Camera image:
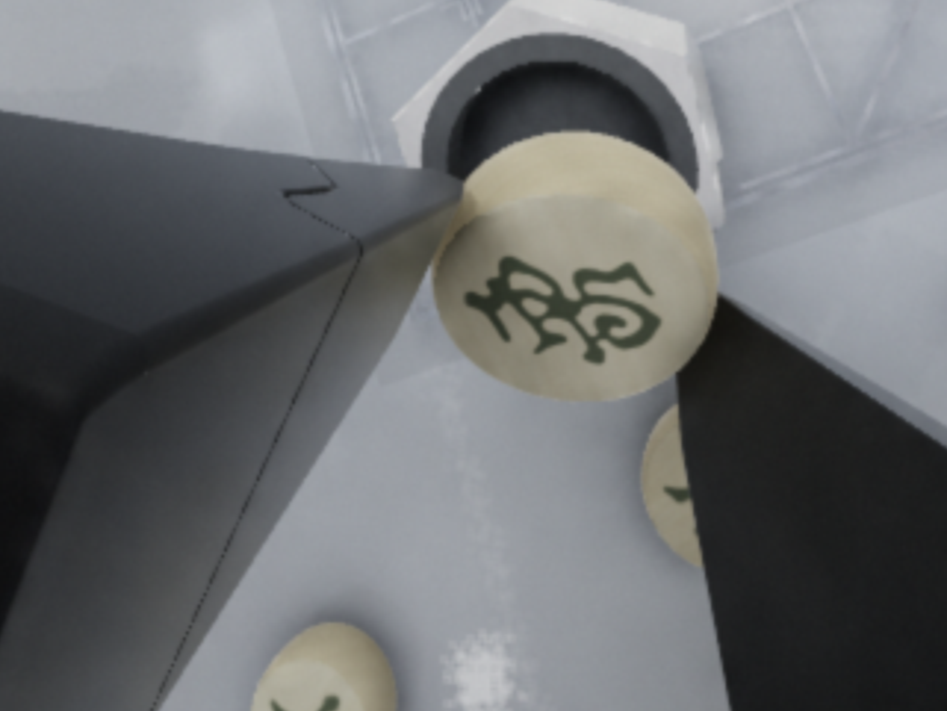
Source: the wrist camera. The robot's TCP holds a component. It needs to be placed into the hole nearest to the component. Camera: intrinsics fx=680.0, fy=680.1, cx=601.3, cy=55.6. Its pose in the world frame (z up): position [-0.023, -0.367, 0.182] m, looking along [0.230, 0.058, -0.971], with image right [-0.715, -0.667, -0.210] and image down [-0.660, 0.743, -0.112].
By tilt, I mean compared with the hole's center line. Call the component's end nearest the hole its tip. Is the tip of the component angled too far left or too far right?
Too far left
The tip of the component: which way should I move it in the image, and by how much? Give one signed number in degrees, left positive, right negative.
-6°
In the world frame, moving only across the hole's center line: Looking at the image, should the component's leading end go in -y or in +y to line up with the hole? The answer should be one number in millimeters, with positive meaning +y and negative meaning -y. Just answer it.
3.5
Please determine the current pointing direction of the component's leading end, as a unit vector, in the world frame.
[0.44, -0.31, -0.85]
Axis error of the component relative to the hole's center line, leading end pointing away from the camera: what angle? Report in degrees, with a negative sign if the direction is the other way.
-11
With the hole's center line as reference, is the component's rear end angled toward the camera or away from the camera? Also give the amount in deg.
Away, 11°
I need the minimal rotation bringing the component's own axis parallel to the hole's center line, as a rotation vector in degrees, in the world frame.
[8, 10, 1]
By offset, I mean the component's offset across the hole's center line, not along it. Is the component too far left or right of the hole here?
right
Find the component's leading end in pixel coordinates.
(580, 235)
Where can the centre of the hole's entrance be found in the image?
(556, 171)
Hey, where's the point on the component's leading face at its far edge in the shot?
(544, 321)
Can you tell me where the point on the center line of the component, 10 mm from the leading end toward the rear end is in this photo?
(573, 287)
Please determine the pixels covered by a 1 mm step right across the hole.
5.9
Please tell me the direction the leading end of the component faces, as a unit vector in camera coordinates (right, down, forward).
[0.07, -0.42, 0.90]
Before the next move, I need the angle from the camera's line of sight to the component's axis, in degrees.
40°
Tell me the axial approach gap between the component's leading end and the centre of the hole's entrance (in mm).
19.8 mm
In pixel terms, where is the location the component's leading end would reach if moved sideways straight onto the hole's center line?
(532, 224)
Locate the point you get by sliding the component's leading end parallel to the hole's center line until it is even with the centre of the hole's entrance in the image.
(596, 180)
